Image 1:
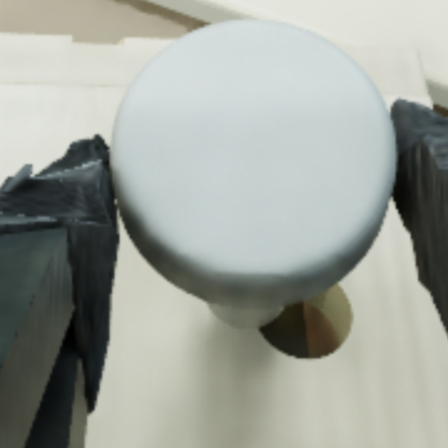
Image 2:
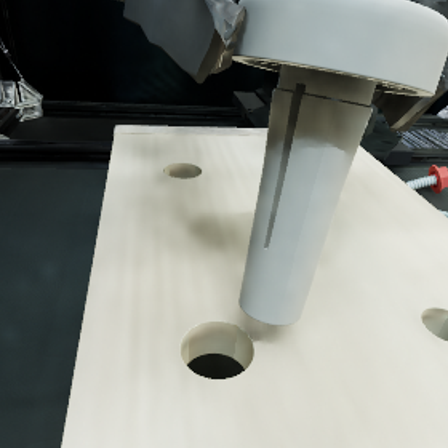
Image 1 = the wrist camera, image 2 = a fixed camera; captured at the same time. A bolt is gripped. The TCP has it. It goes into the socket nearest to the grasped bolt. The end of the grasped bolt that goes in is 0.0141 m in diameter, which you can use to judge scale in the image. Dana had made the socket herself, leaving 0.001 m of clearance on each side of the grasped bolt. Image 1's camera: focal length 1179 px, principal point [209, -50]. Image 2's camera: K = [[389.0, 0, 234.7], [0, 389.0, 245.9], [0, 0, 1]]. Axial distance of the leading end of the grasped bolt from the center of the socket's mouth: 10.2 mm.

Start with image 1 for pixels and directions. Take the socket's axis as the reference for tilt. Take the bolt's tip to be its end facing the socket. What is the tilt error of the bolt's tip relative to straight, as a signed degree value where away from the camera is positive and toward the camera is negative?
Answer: +13°
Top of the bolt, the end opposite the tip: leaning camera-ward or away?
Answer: Camera-ward
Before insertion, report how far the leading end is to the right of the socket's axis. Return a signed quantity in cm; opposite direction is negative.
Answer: -0.98
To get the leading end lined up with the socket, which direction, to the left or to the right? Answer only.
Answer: right
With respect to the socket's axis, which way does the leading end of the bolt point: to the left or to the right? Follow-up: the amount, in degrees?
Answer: 3 degrees right
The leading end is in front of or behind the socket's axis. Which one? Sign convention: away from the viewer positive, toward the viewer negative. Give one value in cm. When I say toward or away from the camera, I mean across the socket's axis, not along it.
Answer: -0.48
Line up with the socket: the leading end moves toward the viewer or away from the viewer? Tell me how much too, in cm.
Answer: 0.48 cm away
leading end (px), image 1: [246, 285]
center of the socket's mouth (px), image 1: [303, 310]
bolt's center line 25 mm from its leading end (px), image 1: [249, 229]
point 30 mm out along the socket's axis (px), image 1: [338, 214]
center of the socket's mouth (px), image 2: [217, 347]
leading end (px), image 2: [269, 307]
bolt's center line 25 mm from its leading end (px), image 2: [297, 196]
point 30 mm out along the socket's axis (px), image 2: [227, 234]
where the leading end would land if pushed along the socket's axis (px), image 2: [263, 340]
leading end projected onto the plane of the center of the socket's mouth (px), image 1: [237, 315]
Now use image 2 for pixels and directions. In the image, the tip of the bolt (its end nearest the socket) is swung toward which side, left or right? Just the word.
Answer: left
